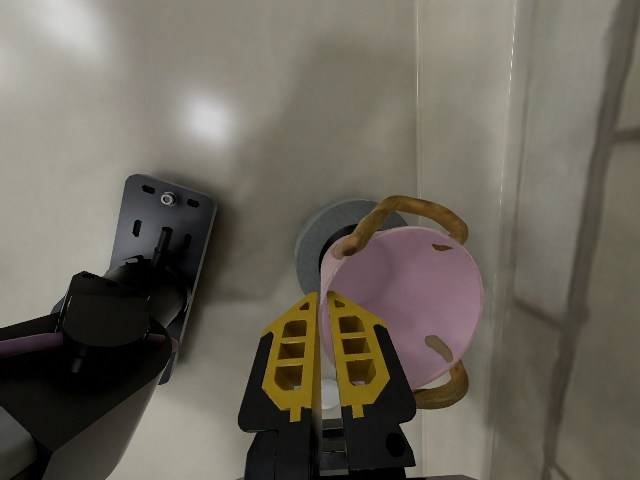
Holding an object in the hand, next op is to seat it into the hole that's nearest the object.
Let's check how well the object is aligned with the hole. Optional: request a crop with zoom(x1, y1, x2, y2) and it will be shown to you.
zoom(250, 180, 470, 400)
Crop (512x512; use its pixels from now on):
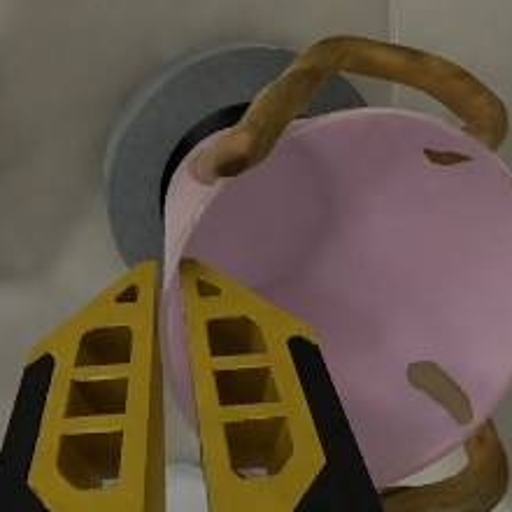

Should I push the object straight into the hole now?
Not yet. Swing the object's back end 5 degrees toward the bottom of the picture, pivoting on its leading end. Shift the object 2.9 mm to the right and 4.2 mm toward the top of the picture. Then guide it straight in.

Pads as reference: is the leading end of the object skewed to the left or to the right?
Left
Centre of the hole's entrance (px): (251, 193)
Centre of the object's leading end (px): (248, 208)
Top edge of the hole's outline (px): (255, 101)
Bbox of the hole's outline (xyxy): [159, 101, 339, 278]
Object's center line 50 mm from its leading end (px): (296, 252)
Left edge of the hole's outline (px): (159, 198)
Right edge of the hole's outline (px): (340, 189)
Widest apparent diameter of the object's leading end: 171 px
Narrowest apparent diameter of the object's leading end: 159 px
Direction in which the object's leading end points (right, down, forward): [-0.15, -0.16, 0.98]
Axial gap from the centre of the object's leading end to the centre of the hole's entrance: 5.8 mm
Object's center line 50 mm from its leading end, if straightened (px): (294, 265)
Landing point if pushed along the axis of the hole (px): (244, 203)
